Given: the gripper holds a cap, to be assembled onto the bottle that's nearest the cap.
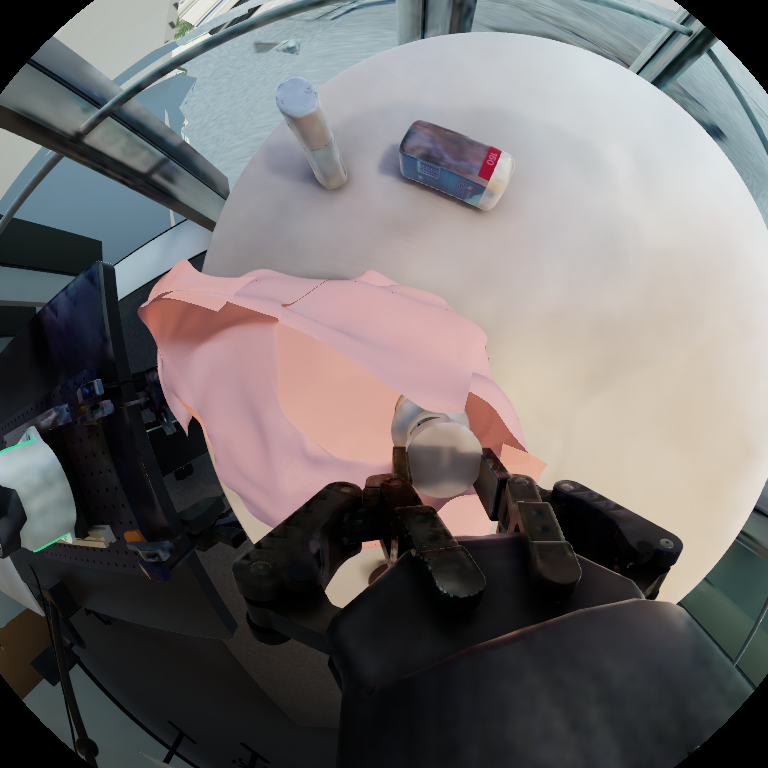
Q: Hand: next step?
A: It's lined up and straight, so guide it straight on.
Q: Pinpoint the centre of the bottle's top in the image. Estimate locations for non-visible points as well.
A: [433, 440]
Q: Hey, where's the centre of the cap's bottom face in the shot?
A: [441, 454]
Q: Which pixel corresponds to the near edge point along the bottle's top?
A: [425, 417]
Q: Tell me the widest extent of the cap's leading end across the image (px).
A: 75
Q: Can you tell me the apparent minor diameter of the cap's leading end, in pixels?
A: 70
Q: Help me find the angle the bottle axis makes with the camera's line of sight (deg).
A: 16
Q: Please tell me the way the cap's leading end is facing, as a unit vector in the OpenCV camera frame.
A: [0.05, -0.11, 0.99]
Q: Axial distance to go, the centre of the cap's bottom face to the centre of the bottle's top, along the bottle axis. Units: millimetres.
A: 34.4 mm
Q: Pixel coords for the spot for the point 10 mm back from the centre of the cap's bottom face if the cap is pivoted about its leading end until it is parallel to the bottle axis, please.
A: [443, 460]
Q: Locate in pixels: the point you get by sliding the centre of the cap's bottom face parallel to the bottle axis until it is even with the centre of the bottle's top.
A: [435, 437]
